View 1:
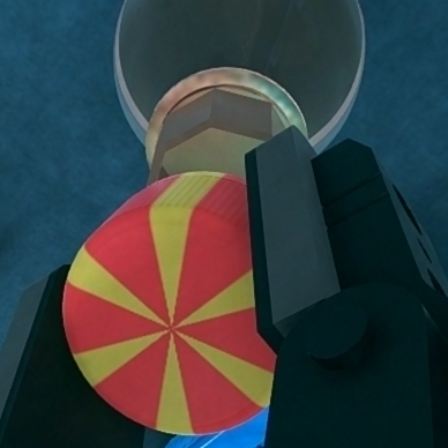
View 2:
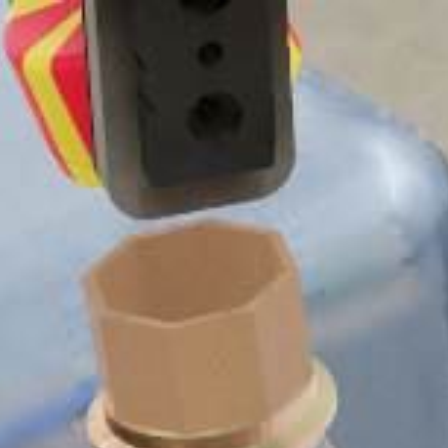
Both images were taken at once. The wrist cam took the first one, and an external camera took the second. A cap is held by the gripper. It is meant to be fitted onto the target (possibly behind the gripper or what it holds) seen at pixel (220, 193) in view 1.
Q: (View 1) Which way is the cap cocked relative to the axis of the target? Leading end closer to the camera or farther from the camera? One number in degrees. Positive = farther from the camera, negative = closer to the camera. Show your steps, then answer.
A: Leading end at x=207, y=282
10 mm back along its center line: x=189, y=306
If it were straight, that would be at x=202, y=325
The difference has a component of 14.9 px closer to the camera
At about 6.31 px/mm, that's 14.9 / 6.31 = 2.4 mm
Its rear end leans asin(2.4 / 10) = 14° that way, so its leading end points farther from the camera
=> 14
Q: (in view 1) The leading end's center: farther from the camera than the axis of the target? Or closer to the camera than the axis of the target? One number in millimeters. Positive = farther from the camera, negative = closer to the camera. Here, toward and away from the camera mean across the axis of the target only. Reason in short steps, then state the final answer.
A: View 1: leading end at x=207, y=282, target at x=220, y=193
View 2: leading end at x=178, y=101, target at x=189, y=272
Let g be the gap along the axis, d the offset away from view 1's camera, and s the offset to the right in view 1
s ≈ -0.3 mm
In view 1 it looks 12.6 mm out along the axis: 0.45 g + 0.9 d = 12.6
In view 2 it looks 19.8 mm out along the axis: 0.87 g - 0.23 d + 0.43 s = 19.8
Solving: g = 23.5 mm, d = 2.2 mm
=> 2.2
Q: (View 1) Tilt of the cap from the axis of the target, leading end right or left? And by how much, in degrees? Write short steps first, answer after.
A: Leading end at x=207, y=282
10 mm back along its center line: x=189, y=306
If it were straight, that would be at x=202, y=325
The difference has a component of 15.3 px left
At about 7.81 px/mm, that's 15.3 / 7.81 = 2.0 mm
Its rear end leans asin(2.0 / 10) = 12° that way, so its leading end points right
=> right, 12 degrees
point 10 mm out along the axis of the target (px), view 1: x=216, y=222
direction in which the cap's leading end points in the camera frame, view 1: [0.30, -0.27, 0.91]
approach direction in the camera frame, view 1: [0.13, -0.52, 0.84]
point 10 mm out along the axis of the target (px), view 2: x=177, y=199
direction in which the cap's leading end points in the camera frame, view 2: [0.44, 0.73, 0.52]
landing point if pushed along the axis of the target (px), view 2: x=206, y=275
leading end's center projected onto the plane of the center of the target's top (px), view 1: x=217, y=206
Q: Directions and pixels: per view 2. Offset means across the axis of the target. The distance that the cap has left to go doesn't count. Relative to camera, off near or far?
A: Near
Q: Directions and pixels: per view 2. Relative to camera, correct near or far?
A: Far
